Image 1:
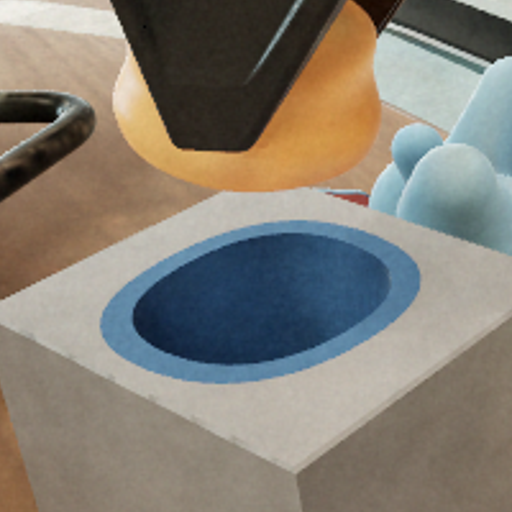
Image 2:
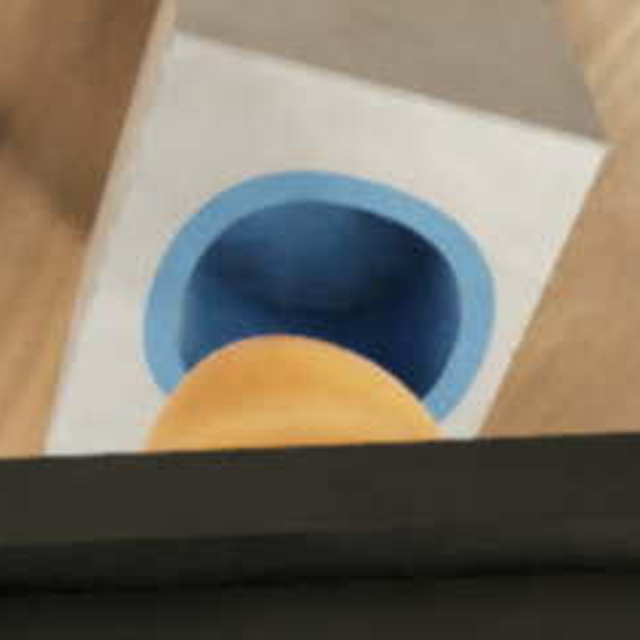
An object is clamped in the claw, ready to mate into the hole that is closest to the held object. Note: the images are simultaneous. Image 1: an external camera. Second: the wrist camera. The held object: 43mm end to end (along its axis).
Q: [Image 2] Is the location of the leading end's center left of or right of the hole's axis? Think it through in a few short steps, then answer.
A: Leading end at (290, 477), hole at (318, 322)
Gap along the axis ≈ 27.0 mm
Pushed straight in, it lands at (290, 321)
Its miss has a component of 27.9 px left
Scale that way ≈ 7.29 px/mm
Offset = 27.9 / 7.29 = 3.8 mm
Answer: left
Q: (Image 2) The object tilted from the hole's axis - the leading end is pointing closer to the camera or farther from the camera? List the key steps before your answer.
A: If it were straight, the object would be seen about 46° from end-on
It's seen about 33° from end-on
Its tail end leans 46 - 33 = 13° closer to the camera, so its leading end points farther from the camera
Answer: farther
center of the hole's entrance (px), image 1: (264, 293)
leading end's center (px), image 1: (251, 132)
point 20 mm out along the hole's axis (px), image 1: (243, 183)
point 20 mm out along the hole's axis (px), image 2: (321, 433)
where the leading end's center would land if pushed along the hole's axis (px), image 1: (278, 281)
